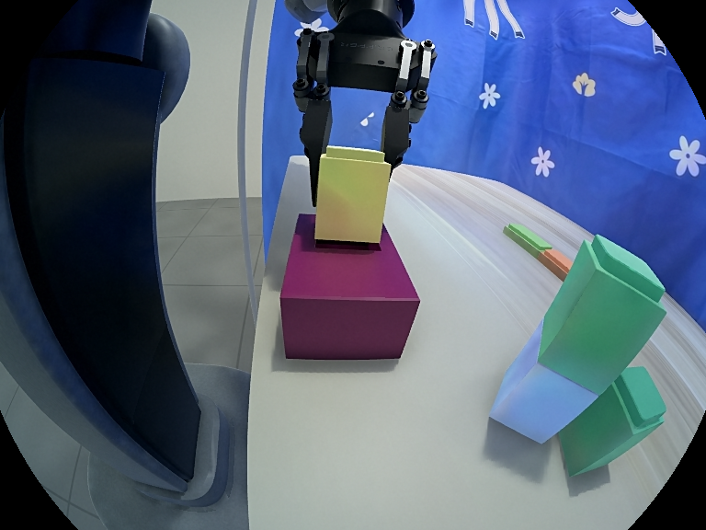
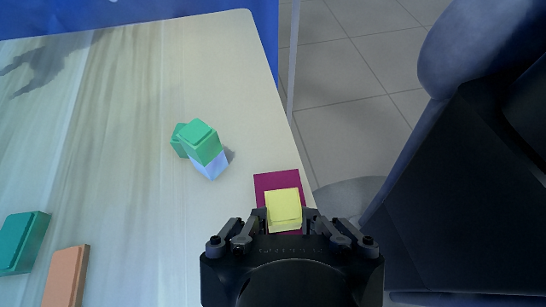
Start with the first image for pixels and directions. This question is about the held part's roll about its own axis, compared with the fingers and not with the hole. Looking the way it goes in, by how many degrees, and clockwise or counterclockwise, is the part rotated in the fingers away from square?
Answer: It's rotated 7° counterclockwise away from square.
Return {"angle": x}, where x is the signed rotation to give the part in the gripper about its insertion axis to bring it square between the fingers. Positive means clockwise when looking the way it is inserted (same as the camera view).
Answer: {"angle": 7}
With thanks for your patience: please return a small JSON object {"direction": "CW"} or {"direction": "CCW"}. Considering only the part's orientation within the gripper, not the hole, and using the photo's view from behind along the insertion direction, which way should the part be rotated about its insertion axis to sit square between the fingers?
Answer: {"direction": "CW"}
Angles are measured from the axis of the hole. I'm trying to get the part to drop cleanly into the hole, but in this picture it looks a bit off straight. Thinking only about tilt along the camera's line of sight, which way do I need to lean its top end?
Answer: Toward the camera
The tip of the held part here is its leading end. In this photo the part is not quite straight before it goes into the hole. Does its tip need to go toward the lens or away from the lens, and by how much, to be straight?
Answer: Away from the lens, 5°
